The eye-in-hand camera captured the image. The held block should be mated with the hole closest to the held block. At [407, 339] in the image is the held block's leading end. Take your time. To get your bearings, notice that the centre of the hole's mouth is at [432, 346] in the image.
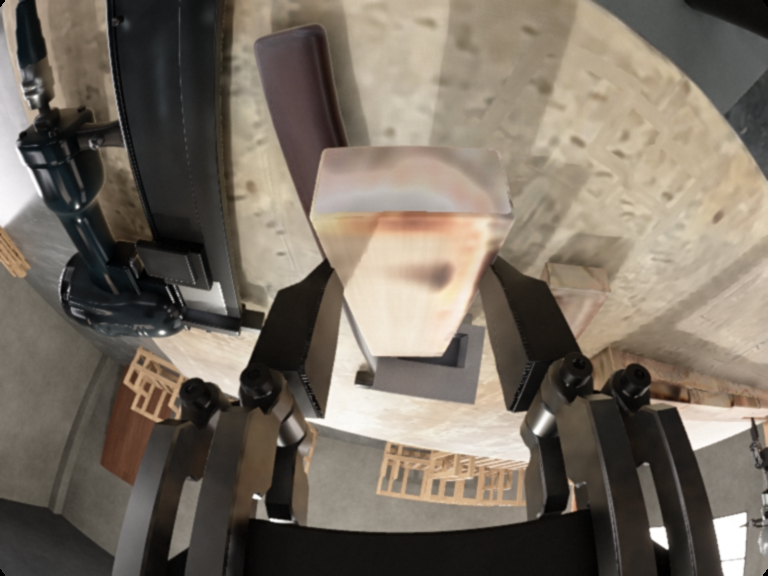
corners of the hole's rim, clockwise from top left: [401, 324], [469, 334], [464, 368], [395, 358]
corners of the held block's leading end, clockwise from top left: [372, 322], [441, 323], [442, 356], [371, 356]
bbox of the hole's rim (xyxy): [395, 324, 469, 368]
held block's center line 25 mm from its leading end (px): [407, 329]
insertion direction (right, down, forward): [0.07, 0.22, 0.97]
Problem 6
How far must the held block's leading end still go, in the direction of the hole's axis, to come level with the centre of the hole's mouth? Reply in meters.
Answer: Hard to tell when looking along the axis: about 0.0020 to 0.0250 m. A side view would settle it.
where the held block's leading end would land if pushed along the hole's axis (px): [407, 340]
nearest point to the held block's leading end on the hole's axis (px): [433, 346]
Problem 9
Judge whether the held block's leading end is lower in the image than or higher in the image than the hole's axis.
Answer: higher
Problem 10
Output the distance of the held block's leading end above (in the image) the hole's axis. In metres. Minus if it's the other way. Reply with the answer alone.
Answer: 0.0048
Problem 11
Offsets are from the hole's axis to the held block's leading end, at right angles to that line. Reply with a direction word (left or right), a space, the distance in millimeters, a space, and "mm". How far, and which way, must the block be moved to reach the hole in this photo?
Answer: right 17.8 mm
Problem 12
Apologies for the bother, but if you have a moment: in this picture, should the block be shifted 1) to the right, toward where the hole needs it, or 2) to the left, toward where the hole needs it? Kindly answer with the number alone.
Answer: 1
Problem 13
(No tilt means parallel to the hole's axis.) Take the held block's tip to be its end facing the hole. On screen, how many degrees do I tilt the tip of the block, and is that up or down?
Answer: 10°, up
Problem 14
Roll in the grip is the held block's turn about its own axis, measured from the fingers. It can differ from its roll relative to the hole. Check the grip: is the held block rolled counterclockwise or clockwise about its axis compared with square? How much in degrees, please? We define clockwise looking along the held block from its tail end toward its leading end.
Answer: 2 degrees clockwise
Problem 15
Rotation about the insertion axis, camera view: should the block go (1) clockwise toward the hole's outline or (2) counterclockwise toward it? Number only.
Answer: 1
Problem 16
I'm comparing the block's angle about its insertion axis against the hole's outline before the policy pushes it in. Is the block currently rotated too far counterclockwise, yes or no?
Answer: Yes.
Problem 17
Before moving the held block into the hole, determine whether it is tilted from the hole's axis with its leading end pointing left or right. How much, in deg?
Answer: 1 degree left
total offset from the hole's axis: 0.0184 m
